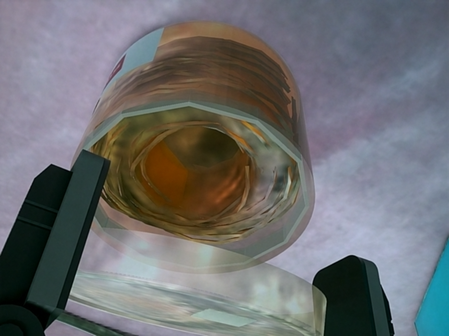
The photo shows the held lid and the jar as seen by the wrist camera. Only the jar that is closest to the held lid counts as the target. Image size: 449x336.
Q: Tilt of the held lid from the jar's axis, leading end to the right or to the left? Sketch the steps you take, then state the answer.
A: Leading end at (182, 279)
10 mm back along its center line: (175, 311)
If it were straight, that would be at (178, 307)
The difference has a component of 2.9 px to the left
At about 3.34 px/mm, that's 2.9 / 3.34 = 0.9 mm
Its back end leans asin(0.9 / 10) = 5° that way, so its leading end points to the right
Answer: Right
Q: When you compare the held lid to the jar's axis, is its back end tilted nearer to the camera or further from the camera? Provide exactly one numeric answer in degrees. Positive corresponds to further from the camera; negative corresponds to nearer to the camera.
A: 23
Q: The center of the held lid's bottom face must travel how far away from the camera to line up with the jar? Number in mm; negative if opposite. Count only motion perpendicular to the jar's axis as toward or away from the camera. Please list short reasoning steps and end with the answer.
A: Leading end at (182, 279), jar at (192, 200)
Gap along the axis ≈ 27.3 mm
Pushed straight on, it lands at (191, 214)
Its miss has a component of 14.4 px further from the camera
Scale that way ≈ 1.93 px/mm
Offset = 14.4 / 1.93 = 7.5 mm
Answer: -7.5
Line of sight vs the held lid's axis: 79°
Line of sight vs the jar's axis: 46°
